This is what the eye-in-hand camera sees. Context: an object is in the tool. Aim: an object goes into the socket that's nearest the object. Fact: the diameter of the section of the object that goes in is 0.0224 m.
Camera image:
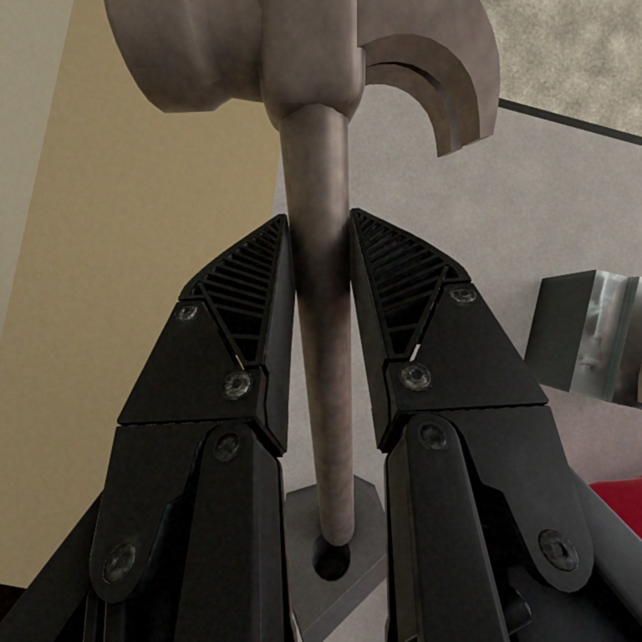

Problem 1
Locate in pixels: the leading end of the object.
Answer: [337, 525]
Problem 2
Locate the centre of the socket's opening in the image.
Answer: [330, 554]
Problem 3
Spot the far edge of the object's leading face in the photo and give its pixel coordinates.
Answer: [335, 507]
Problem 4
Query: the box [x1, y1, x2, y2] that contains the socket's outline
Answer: [311, 531, 350, 580]
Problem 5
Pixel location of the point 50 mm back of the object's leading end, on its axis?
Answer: [334, 476]
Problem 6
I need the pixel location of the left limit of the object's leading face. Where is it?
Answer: [321, 527]
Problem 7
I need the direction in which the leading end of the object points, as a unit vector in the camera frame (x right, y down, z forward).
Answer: [0.06, 0.92, 0.39]
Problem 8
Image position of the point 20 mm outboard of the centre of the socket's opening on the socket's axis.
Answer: [328, 534]
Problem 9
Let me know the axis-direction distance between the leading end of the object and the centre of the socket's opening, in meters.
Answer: 0.001 m
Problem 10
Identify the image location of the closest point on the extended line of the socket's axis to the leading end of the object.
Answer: [330, 553]
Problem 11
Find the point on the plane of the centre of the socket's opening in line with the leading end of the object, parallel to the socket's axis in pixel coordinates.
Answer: [337, 526]
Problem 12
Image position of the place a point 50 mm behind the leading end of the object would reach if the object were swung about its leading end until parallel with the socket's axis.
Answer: [332, 474]
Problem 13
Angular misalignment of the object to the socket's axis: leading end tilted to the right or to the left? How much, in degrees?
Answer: Left, 1.1°
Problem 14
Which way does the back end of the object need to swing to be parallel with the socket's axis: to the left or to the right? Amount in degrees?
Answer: Left, 1.1°
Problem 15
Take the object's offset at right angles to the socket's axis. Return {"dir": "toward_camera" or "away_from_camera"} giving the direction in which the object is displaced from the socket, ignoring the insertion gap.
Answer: {"dir": "away_from_camera"}
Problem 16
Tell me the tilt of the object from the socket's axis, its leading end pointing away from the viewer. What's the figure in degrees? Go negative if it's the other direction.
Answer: +1.2
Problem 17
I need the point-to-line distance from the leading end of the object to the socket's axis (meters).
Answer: 0.016 m
